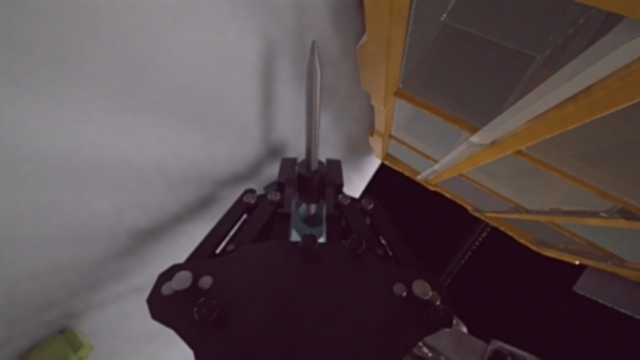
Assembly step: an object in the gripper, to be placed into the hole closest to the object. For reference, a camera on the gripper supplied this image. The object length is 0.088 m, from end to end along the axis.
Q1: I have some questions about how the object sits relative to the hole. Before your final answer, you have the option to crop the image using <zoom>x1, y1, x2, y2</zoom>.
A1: <zoom>250, 140, 390, 280</zoom>
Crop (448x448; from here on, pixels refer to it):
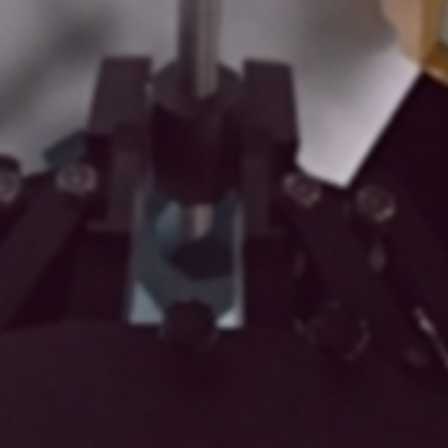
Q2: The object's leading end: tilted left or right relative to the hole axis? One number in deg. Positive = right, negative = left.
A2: 0
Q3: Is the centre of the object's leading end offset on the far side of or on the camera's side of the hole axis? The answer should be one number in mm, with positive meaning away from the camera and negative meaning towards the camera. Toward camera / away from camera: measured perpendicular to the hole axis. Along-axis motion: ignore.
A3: 0
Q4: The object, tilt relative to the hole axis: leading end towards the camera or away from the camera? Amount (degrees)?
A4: towards, 18 deg
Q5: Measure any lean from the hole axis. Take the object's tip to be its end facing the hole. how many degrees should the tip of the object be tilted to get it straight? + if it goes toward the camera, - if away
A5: -18°
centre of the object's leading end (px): (193, 232)
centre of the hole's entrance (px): (206, 232)
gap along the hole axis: 1 mm
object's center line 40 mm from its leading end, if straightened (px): (193, 123)
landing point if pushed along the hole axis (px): (193, 235)
